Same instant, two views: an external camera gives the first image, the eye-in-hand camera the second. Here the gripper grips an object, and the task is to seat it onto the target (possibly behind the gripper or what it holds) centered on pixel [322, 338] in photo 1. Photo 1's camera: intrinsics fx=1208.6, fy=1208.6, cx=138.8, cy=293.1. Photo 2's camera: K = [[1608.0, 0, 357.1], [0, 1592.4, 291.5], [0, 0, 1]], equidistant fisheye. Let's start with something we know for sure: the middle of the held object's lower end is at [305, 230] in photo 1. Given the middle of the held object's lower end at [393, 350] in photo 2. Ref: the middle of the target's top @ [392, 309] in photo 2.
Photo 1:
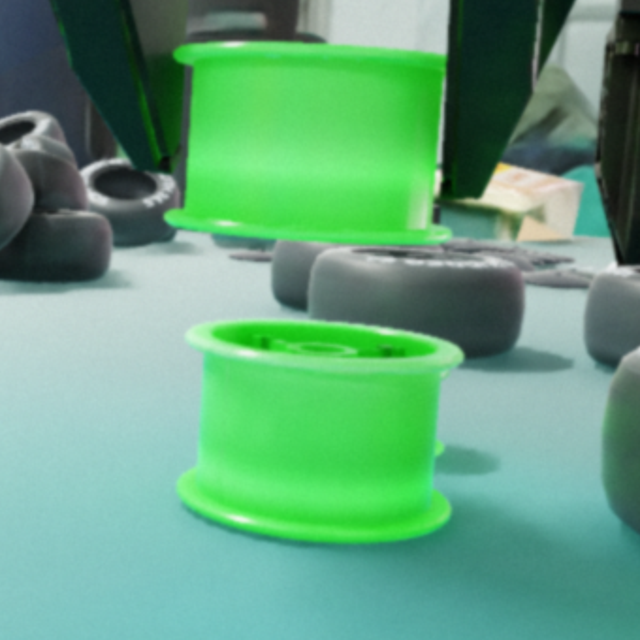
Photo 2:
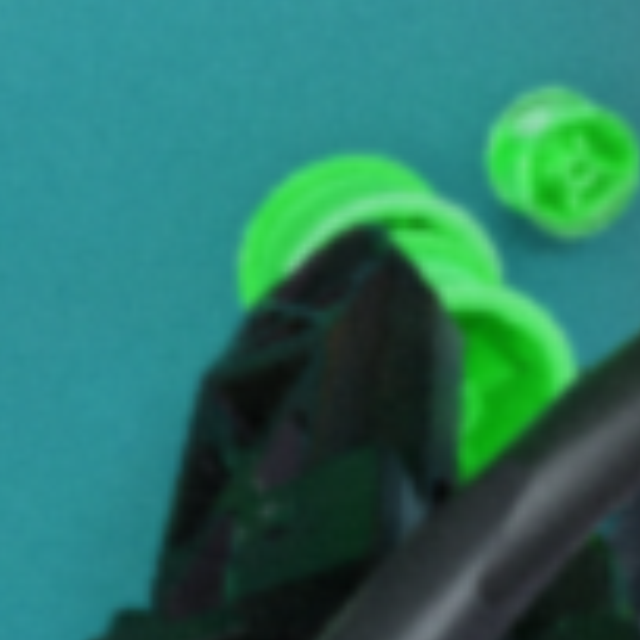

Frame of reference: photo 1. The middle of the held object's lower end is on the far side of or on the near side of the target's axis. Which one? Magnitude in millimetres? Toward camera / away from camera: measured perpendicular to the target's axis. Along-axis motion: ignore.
3.7 mm to the near side
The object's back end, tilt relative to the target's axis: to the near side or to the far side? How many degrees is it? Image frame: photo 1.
1° to the near side
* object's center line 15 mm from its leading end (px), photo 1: [314, 104]
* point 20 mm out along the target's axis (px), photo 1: [333, 175]
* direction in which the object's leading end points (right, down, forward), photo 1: [-0.05, 0.99, 0.13]
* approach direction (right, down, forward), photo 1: [-0.05, 0.99, 0.11]
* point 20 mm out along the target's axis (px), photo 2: [446, 364]
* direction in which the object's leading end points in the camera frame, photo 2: [-0.32, -0.36, 0.88]
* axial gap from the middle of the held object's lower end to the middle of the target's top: 13.3 mm
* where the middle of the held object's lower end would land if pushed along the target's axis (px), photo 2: [361, 314]
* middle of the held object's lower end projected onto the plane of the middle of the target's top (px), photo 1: [297, 340]
